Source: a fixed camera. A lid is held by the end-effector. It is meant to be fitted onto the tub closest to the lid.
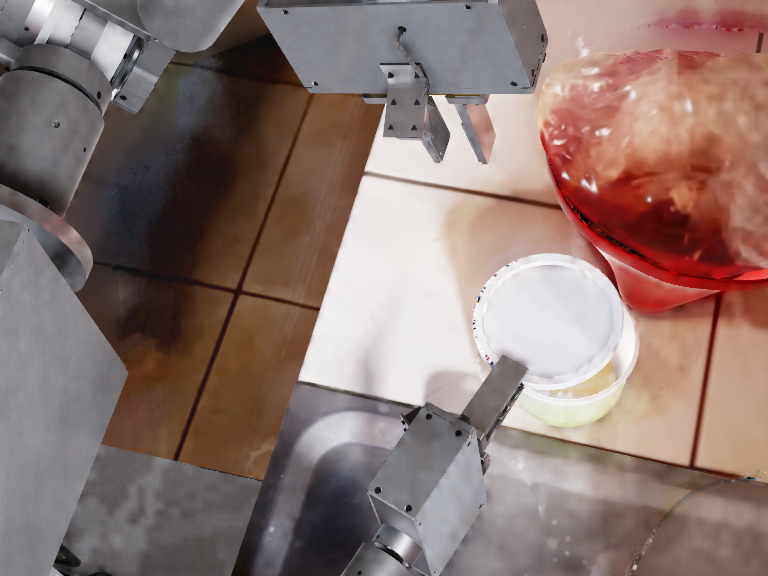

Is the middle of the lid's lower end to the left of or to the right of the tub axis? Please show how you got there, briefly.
Leading end at (547, 321), tub at (566, 338)
Gap along the axis ≈ 17.2 mm
Pushed straight on, it lands at (548, 331)
Its miss has a component of 17.9 px to the left
Scale that way ≈ 1.18 px/mm
Offset = 17.9 / 1.18 = 15.2 mm
Final answer: left
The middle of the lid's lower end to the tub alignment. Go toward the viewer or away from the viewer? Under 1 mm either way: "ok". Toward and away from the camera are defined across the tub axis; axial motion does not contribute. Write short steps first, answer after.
Leading end at (547, 321), tub at (566, 338)
Gap along the axis ≈ 17.2 mm
Pushed straight on, it lands at (548, 331)
Its miss has a component of 7.6 px away from the viewer
Scale that way ≈ 1.05 px/mm
Offset = 7.6 / 1.05 = 7.2 mm
Final answer: toward
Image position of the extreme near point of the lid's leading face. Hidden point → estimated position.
(548, 391)
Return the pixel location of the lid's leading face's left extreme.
(471, 322)
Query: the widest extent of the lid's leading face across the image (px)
151
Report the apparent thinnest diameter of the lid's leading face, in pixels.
132
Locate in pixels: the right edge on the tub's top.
(639, 337)
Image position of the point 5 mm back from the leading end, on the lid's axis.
(547, 319)
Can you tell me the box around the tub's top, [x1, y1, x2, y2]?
[494, 276, 639, 403]
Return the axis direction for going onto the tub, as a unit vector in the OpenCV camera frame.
[0.12, 0.48, 0.87]
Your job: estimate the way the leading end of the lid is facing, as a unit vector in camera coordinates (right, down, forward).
[0.13, 0.49, 0.86]
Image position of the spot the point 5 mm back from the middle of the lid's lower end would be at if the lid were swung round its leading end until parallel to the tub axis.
(547, 319)
